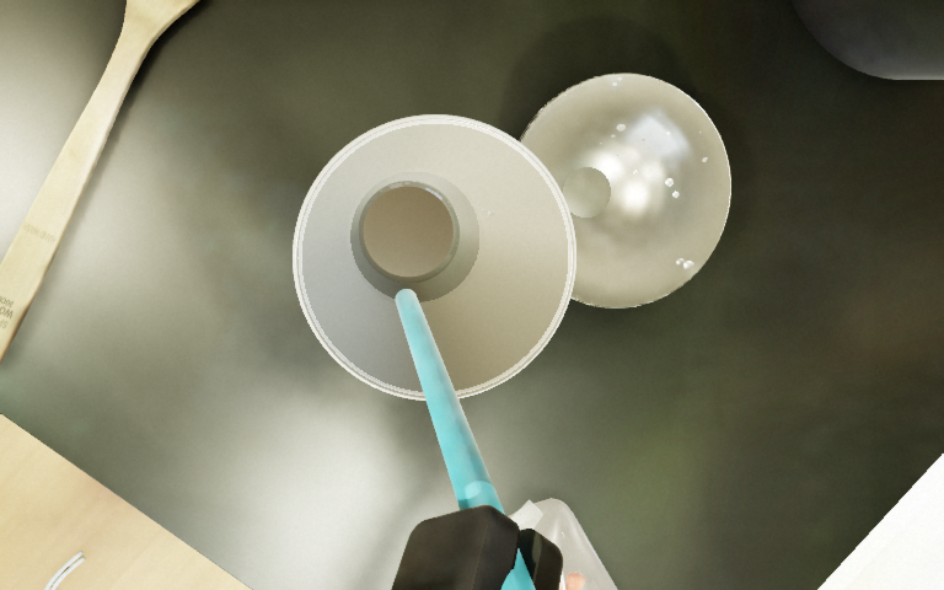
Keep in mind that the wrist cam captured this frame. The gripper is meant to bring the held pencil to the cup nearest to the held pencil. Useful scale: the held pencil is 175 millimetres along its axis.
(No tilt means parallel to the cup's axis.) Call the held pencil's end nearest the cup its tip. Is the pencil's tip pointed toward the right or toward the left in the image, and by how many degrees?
Toward the left, 3°
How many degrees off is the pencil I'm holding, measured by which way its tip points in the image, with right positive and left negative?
-3°
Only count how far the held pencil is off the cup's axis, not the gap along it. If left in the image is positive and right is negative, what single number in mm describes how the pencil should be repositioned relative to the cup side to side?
-12 mm
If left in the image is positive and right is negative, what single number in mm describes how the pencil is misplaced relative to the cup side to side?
+12 mm
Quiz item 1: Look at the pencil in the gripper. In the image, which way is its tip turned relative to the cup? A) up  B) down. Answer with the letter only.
A
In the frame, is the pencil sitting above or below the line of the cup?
Below
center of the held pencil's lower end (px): (405, 298)
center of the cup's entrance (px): (439, 262)
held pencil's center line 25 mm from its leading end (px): (415, 324)
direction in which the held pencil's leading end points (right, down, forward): [-0.21, -0.32, 0.92]
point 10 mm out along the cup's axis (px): (442, 265)
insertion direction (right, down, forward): [-0.15, -0.16, 0.98]
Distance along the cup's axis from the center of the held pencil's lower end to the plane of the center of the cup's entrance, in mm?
Can't tell exactly from nearly end-on: probably 0 to 10 mm. A side view would settle it.
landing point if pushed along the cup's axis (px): (405, 296)
